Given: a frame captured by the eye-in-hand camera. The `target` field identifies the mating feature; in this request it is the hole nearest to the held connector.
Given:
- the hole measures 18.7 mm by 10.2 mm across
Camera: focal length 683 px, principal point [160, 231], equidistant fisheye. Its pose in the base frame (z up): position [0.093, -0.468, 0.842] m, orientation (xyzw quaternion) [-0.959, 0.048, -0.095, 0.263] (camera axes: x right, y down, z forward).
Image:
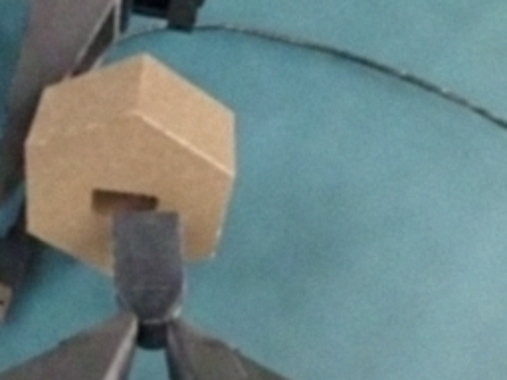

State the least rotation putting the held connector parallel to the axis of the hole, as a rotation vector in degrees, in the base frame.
[-11, 1, -9]
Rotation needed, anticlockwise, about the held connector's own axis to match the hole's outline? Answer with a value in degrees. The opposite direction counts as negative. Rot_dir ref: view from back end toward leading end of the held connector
-2
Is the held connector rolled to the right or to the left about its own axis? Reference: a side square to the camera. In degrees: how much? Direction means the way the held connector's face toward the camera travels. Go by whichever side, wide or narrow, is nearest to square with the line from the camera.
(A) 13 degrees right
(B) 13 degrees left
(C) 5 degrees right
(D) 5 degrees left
C
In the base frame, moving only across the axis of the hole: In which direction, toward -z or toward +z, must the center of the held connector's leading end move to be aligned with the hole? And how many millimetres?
-z, 6.1 mm
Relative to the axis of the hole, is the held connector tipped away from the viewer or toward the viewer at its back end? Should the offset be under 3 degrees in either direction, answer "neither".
Away
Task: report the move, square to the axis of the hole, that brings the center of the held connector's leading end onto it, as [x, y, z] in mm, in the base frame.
[-5.8, 0.1, -6.1]
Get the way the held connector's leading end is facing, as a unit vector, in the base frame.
[0.08, 1.00, -0.02]
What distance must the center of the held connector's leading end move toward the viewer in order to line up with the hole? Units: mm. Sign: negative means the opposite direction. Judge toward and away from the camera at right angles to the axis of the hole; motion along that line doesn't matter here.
-5.9
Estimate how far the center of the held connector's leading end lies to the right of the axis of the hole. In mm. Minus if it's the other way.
5.9
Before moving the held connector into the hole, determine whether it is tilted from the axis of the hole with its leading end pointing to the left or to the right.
Left
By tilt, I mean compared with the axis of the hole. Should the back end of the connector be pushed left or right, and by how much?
Left, 9°
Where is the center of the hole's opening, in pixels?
[124, 205]
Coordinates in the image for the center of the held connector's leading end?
[145, 220]
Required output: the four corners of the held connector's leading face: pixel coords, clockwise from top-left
[111, 210], [180, 209], [176, 229], [110, 230]
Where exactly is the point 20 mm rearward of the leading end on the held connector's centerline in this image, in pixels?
[149, 289]
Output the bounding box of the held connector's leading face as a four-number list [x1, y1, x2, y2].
[110, 209, 180, 230]
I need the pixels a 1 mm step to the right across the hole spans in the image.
3.6
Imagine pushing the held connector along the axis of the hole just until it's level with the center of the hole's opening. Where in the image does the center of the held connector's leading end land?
[148, 192]
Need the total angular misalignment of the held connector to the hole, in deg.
14 degrees
